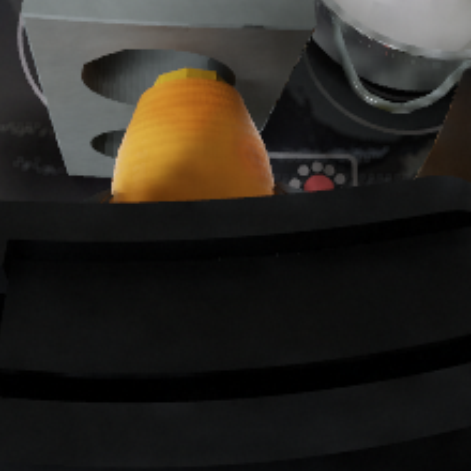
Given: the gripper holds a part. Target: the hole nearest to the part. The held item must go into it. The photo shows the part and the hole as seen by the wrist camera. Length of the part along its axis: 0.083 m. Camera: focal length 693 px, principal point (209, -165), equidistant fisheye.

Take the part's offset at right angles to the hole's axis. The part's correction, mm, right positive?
-7.9 mm

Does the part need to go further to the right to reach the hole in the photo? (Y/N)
N

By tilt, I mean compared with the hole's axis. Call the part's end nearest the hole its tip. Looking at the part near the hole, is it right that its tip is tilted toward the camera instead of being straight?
No

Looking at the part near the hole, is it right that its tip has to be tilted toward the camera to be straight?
Yes
